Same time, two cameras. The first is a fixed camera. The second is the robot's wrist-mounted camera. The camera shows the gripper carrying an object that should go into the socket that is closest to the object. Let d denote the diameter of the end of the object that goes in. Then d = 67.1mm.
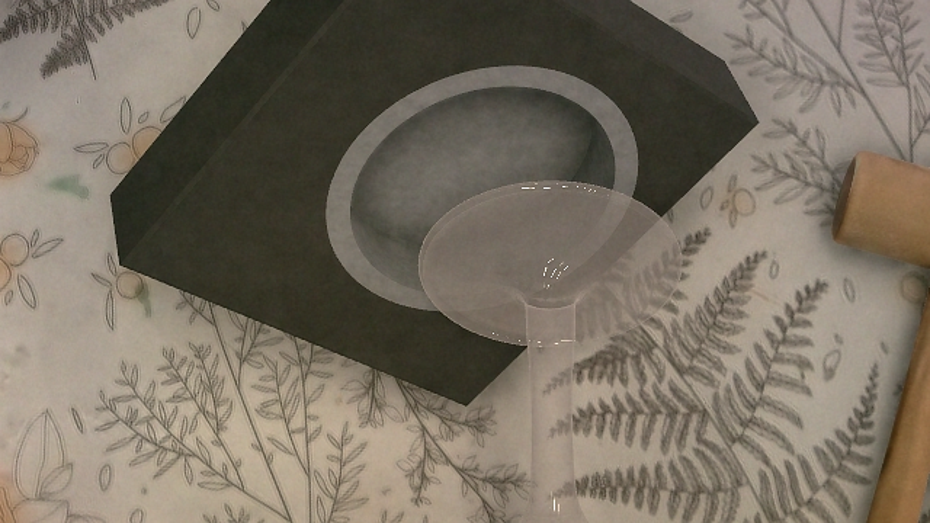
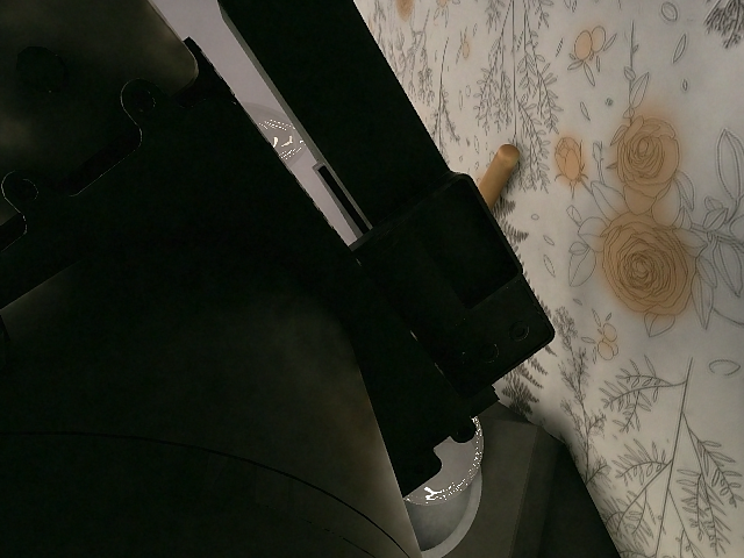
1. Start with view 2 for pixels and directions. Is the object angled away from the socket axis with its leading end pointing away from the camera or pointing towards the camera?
Away
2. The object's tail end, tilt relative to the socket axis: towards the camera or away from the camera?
Towards
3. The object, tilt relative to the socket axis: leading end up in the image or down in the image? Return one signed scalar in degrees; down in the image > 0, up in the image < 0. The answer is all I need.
-1.5
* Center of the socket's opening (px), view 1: x=484, y=196
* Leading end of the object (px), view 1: x=549, y=264
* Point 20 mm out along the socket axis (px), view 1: x=504, y=249
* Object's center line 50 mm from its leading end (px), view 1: x=551, y=429
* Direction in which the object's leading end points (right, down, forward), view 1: [0.02, -0.78, 0.62]
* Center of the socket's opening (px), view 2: x=418, y=485
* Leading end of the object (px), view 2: x=427, y=442
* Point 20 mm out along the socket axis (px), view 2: x=399, y=472
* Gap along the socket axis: 10 mm
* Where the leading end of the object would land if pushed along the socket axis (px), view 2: x=436, y=449
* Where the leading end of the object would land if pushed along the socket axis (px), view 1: x=539, y=237
